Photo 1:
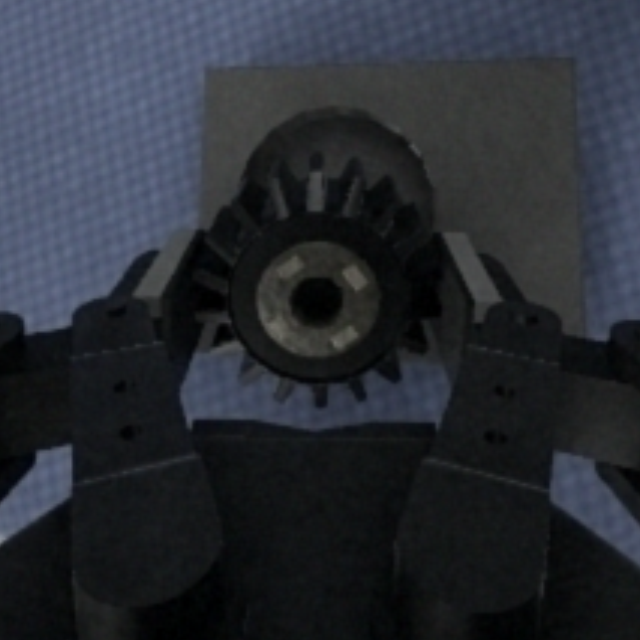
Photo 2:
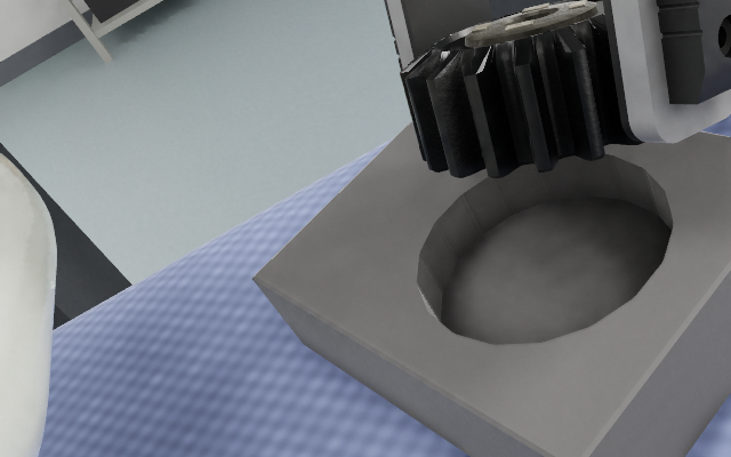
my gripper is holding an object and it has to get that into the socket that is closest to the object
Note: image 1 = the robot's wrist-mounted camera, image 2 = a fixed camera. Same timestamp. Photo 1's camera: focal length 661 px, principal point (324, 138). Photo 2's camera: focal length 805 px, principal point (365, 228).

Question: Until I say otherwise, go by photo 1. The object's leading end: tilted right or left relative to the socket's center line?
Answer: Left
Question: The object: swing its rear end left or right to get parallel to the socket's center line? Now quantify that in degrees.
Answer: Left, 9.2°
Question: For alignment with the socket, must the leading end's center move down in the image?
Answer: No
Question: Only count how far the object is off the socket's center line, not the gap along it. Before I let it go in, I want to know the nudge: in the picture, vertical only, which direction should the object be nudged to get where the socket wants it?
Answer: Up
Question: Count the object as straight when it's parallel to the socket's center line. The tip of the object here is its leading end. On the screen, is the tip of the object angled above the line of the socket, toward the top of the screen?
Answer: Yes
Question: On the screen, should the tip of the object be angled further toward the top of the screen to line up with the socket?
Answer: No
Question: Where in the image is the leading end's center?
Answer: (319, 260)
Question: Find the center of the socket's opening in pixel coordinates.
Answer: (332, 205)
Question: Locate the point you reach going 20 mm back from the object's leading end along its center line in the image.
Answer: (318, 296)
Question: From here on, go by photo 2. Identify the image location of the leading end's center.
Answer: (552, 130)
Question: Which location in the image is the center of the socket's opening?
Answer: (536, 239)
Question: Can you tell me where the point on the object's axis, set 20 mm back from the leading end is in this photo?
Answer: (531, 30)
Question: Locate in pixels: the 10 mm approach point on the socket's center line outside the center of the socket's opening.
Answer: (521, 205)
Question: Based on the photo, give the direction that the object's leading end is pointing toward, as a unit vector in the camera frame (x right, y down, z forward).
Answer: [0.27, 0.91, 0.32]
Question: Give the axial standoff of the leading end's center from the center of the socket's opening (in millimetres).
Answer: 17.7 mm
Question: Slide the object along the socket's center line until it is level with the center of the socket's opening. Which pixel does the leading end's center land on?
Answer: (576, 194)
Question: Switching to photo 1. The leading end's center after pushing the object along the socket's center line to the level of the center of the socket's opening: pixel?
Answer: (331, 258)
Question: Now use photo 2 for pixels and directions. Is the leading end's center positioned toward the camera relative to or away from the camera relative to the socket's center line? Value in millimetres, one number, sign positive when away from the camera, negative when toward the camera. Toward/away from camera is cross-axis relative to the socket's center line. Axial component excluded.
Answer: +8.4
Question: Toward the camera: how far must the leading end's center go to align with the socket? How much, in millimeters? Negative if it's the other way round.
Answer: +8.4
